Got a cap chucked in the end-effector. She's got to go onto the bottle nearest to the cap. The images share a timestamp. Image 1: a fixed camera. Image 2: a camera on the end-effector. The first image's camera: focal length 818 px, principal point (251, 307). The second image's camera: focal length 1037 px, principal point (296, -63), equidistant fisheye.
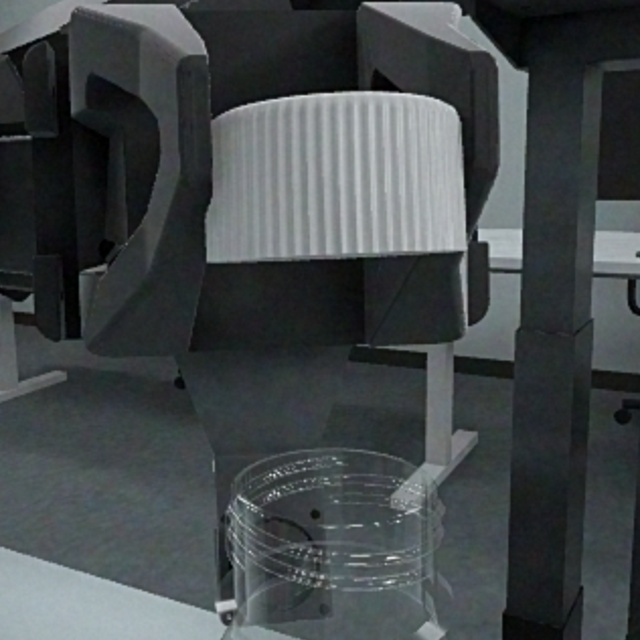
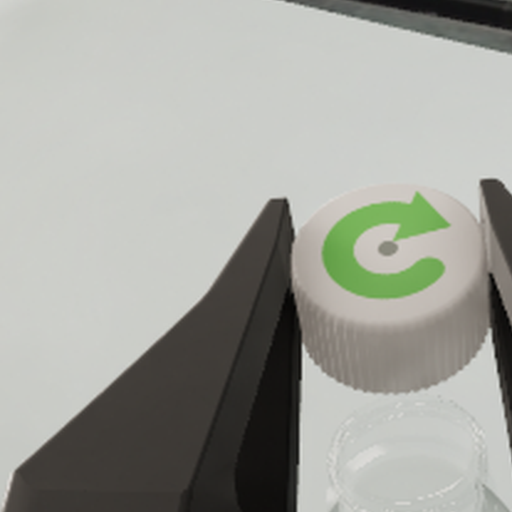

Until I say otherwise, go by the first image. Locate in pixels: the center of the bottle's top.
(333, 482)

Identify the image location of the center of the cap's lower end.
(334, 256)

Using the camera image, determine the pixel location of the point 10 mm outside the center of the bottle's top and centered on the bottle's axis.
(332, 409)

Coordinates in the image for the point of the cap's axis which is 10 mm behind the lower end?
(331, 175)

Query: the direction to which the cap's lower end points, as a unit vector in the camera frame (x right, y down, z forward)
[0.04, 1.00, 0.04]

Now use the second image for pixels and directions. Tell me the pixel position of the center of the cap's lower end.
(394, 316)

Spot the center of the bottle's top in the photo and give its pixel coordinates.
(406, 445)

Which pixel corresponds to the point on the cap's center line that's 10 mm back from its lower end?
(391, 277)

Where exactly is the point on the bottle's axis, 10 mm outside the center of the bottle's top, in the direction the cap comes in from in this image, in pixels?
(402, 409)

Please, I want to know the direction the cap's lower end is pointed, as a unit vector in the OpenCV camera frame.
[0.12, 0.86, 0.50]

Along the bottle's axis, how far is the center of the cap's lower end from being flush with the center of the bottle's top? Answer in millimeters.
31 mm

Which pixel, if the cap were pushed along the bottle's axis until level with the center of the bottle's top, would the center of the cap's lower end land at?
(406, 434)

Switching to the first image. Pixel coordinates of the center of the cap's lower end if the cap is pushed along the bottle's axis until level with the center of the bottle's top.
(336, 489)

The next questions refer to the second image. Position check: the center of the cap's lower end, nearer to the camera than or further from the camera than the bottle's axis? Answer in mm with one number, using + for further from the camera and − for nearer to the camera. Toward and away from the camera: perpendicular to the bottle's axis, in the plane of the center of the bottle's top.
3

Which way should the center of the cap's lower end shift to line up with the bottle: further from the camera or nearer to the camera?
Nearer

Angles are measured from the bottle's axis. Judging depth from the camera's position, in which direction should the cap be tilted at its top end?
Away from the camera's position

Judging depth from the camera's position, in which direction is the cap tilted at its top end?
Toward the camera's position
